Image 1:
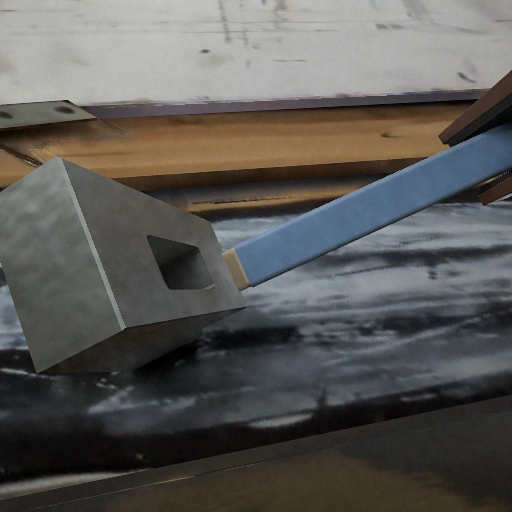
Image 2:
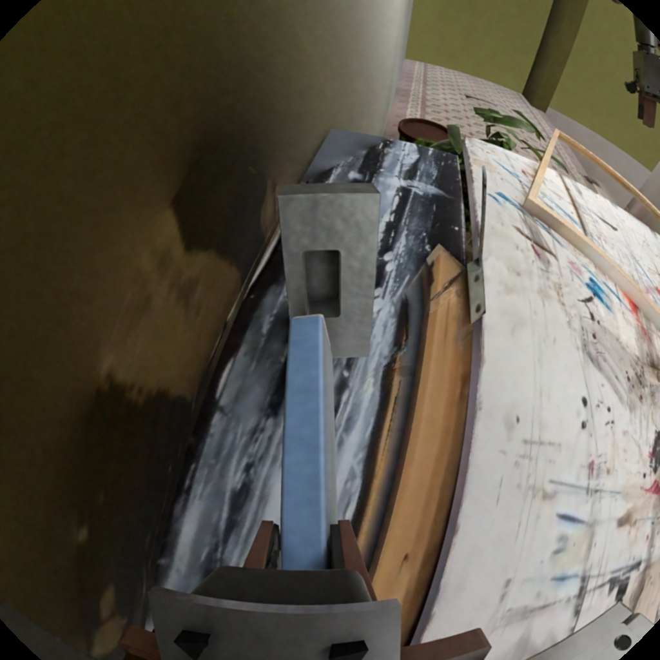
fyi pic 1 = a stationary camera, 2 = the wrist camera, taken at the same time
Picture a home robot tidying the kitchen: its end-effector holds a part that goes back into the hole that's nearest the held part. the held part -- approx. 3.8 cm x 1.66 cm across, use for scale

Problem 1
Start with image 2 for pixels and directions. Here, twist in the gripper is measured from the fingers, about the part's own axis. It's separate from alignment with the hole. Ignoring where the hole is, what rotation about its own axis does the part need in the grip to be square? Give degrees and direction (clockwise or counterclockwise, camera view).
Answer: 9° clockwise
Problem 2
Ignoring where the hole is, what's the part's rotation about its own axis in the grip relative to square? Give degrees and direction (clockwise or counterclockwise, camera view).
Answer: 9° counterclockwise
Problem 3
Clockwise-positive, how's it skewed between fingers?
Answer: -9°
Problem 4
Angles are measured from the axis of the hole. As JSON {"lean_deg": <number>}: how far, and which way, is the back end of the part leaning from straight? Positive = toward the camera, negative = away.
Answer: {"lean_deg": -13}
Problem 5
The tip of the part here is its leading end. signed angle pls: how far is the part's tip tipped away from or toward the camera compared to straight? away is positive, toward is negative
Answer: -13°
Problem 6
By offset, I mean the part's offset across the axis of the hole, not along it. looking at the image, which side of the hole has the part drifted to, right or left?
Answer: left
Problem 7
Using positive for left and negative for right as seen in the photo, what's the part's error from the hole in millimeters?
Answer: +4.8 mm
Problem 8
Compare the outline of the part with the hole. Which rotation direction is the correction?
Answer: Clockwise
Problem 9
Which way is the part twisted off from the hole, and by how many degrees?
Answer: Counterclockwise, 7°
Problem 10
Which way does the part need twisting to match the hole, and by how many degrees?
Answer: Clockwise, 7°
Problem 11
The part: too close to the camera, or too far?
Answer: Too far
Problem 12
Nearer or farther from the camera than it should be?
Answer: farther
